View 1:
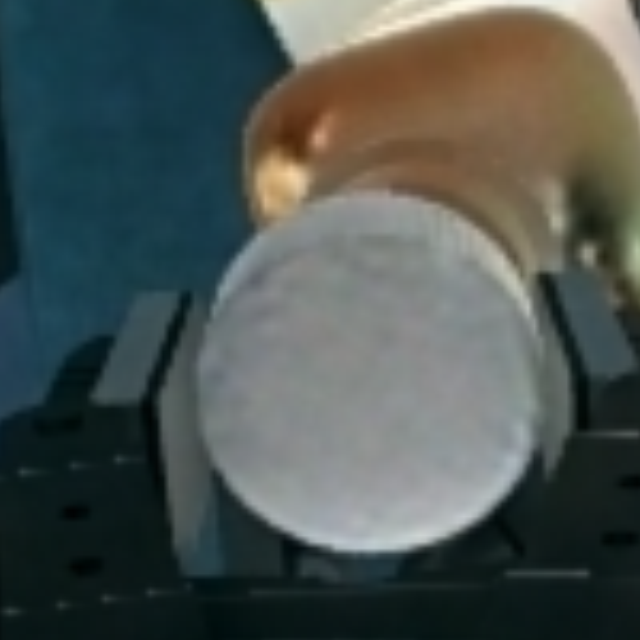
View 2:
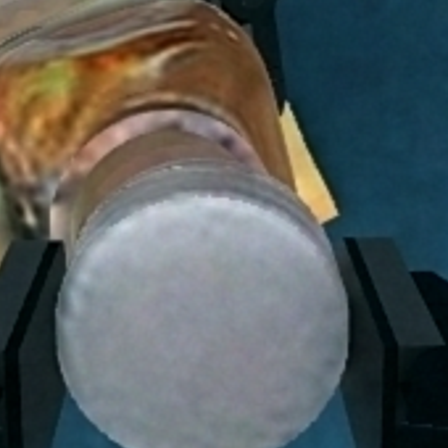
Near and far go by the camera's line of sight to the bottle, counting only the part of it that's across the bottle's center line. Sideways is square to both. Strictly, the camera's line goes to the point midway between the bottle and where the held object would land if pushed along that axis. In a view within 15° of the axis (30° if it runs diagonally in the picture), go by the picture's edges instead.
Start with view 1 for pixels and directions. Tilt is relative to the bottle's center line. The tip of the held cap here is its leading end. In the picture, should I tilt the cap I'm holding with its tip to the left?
No
